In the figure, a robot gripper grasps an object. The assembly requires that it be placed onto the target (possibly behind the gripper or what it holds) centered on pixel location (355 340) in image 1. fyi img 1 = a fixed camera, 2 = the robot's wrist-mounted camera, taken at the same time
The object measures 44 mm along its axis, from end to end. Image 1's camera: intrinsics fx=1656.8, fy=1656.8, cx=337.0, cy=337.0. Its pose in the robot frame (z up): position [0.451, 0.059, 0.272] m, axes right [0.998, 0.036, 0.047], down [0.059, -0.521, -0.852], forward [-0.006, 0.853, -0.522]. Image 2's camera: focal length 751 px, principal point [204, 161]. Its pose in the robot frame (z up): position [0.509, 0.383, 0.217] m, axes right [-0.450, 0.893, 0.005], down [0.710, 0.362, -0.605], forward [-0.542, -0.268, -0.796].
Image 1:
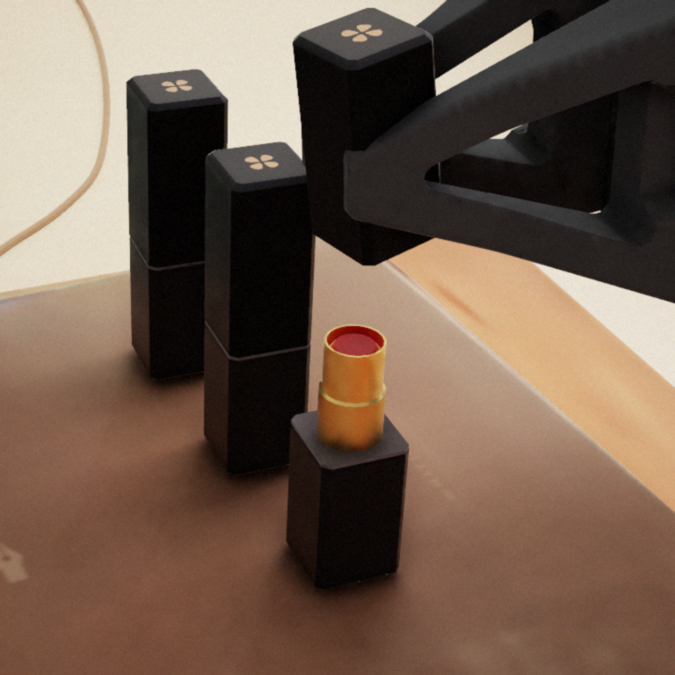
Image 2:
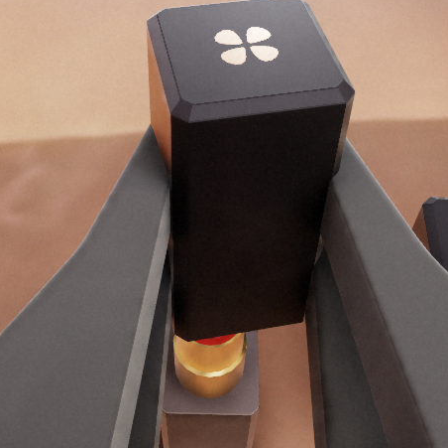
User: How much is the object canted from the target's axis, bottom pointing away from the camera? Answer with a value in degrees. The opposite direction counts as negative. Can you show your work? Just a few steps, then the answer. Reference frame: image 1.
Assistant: If it were straight, the object would be seen about 62° from end-on
It's seen about 60° from end-on
Its back end leans 62 - 60 = 2° towards the camera, so its bottom points away from the camera
=> 2

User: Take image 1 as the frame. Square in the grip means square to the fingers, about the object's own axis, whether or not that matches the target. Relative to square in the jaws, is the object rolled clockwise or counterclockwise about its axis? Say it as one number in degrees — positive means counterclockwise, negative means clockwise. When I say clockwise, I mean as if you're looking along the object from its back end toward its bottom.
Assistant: 13

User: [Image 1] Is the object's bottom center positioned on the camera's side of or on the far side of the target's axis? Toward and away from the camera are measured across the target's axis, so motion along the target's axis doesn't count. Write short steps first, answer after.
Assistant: Image 1: bottom at [377, 231], target at [355, 340]
Image 2: bottom at [229, 275], target at [210, 314]
Let g be the gap along the axis, d the offset away from image 1's camera, and s the offset to the right in image 1
s ≈ 3.1 mm
In image 1 it looks 22.7 mm out along the axis: 0.85 g + 0.52 d = 22.7
In image 2 it looks 2.8 mm across the axis (right is positive): 0.9 d - 0.43 s = 2.8
Solving: g = 23.9 mm, d = 4.6 mm
=> far side

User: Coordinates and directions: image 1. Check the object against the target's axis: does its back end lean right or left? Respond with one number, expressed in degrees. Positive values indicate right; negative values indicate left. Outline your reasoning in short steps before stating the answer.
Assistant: Bottom at [377, 231]
30 mm back along its center line: [367, 98]
If it were straight, that would be at [386, 95]
The difference has a component of 19.4 px left
At about 5.11 px/mm, that's 19.4 / 5.11 = 3.8 mm
Its back end leans asin(3.8 / 30) = 7° that way, so its bottom points right
=> -7
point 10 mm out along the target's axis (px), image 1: [357, 299]
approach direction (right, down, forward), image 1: [-0.05, 0.85, 0.52]
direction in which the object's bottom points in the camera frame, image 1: [0.08, 0.83, 0.56]
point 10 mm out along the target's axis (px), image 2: [211, 288]
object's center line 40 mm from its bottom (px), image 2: [244, 72]
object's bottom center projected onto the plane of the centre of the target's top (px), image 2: [225, 339]
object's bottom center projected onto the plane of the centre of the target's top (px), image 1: [370, 330]
